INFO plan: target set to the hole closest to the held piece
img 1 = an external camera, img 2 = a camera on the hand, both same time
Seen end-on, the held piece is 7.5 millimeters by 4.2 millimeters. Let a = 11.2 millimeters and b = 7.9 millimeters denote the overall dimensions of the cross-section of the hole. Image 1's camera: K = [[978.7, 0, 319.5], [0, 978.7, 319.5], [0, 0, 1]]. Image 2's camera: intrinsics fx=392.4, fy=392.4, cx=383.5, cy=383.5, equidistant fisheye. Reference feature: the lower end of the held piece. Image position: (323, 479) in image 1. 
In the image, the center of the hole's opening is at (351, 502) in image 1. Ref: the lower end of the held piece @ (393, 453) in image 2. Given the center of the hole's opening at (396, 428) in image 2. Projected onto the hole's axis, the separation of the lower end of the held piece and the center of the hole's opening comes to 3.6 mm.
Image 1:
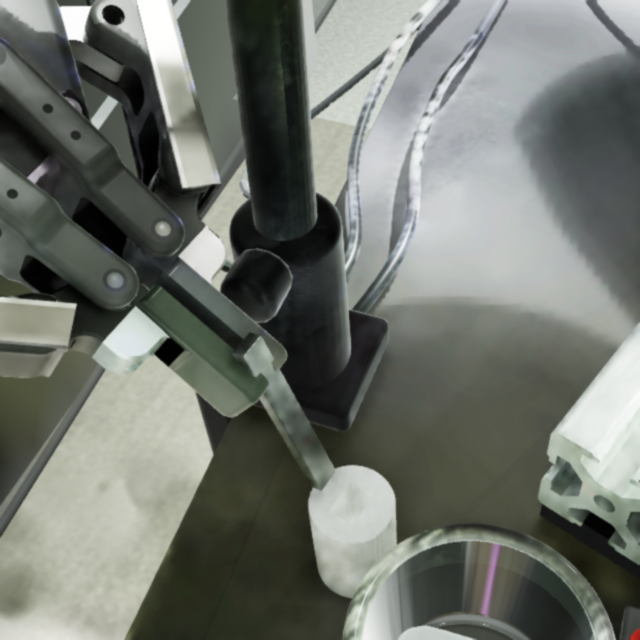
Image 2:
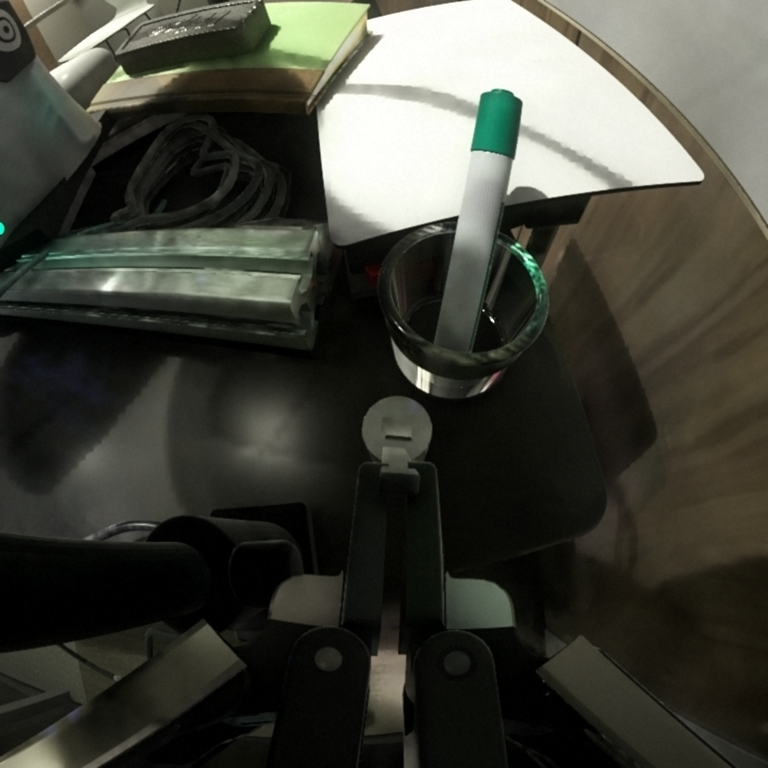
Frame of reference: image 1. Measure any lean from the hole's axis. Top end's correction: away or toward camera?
toward
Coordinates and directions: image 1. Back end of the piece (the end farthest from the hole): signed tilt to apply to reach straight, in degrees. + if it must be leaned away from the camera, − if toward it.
-8°
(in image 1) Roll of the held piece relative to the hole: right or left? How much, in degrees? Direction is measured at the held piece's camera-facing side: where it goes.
1° right
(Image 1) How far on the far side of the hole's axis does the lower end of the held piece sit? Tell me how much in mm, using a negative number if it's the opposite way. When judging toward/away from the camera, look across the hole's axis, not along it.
+6.4
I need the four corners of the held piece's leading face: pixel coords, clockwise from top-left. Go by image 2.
(382, 446), (405, 448), (404, 460), (381, 458)
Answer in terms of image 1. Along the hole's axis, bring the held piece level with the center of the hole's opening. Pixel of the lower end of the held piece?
(324, 485)
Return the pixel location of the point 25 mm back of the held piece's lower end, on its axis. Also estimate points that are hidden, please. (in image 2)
(395, 462)
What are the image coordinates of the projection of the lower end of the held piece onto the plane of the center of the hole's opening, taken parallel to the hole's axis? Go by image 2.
(393, 455)
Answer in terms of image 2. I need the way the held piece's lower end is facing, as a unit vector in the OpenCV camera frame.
[0.00, 0.08, 1.00]
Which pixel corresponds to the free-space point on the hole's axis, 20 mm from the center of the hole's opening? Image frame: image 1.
(348, 465)
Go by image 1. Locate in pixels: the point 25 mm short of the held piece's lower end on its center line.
(293, 425)
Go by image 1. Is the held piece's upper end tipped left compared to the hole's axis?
yes
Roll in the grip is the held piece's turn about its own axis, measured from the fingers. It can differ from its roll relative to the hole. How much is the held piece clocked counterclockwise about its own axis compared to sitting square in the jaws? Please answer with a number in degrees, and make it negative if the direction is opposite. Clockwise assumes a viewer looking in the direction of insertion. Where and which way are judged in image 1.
-2
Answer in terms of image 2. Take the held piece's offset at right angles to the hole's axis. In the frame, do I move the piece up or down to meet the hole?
up
